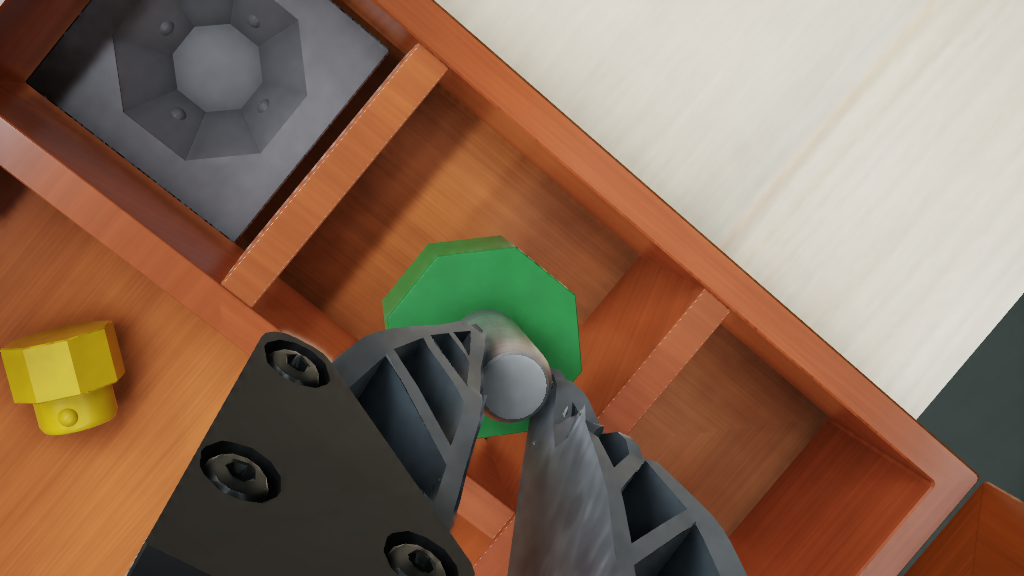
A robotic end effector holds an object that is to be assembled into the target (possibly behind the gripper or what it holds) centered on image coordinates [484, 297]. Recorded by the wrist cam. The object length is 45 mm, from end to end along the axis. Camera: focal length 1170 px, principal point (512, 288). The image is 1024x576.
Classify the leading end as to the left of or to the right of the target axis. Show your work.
Leading end at (473, 325), target at (484, 297)
Gap along the axis ≈ 3.3 mm
Pushed straight in, it lands at (471, 321)
Its miss has a component of 13.0 px to the left
Scale that way ≈ 5.71 px/mm
Offset = 13.0 / 5.71 = 2.3 mm
=> left
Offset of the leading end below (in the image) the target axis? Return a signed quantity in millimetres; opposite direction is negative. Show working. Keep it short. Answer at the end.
Leading end at (473, 325), target at (484, 297)
Gap along the axis ≈ 3.3 mm
Pushed straight in, it lands at (471, 321)
Its miss has a component of 23.8 px toward the bottom of the picture
Scale that way ≈ 5.66 px/mm
Offset = 23.8 / 5.66 = 4.2 mm
=> 4.2
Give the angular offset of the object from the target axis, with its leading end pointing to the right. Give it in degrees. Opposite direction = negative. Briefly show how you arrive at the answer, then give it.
Leading end at (473, 325)
30 mm back along its center line: (497, 362)
If it were straight, that would be at (494, 362)
The difference has a component of 3.4 px to the right
At about 6.77 px/mm, that's 3.4 / 6.77 = 0.5 mm
Its back end leans asin(0.5 / 30) = 1° that way, so its leading end points to the left
=> -1
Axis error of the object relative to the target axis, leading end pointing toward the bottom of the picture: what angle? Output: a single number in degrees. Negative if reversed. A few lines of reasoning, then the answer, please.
Leading end at (473, 325)
30 mm back along its center line: (497, 362)
If it were straight, that would be at (494, 362)
The difference has a component of 0.8 px toward the bottom of the picture
At about 6.68 px/mm, that's 0.8 / 6.68 = 0.1 mm
Its back end leans asin(0.1 / 30) = 0° that way
=> 0
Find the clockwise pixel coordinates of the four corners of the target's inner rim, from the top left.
(449, 66), (706, 287), (516, 514), (250, 308)
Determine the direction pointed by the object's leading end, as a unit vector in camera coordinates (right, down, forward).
[-0.15, -0.15, 0.98]
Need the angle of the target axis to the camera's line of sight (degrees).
11°
